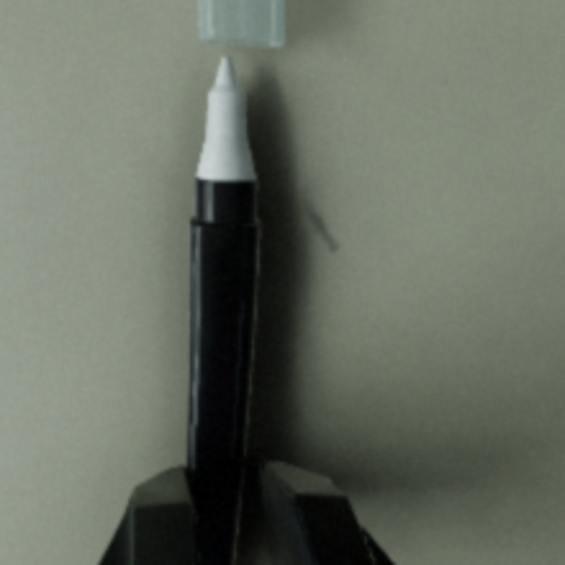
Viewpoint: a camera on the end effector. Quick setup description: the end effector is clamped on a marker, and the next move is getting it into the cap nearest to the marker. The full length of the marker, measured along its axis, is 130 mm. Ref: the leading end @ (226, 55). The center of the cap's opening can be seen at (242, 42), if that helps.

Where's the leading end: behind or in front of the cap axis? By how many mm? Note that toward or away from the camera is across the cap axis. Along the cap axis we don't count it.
Hard to tell from this view: probably between 9.0 mm in front and 5.0 mm behind. I'd look again from closer, or from another side.
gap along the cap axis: 1.7 mm
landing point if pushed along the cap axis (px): (226, 43)
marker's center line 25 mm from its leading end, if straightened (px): (226, 230)
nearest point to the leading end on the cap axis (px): (243, 54)
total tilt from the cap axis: 0 deg
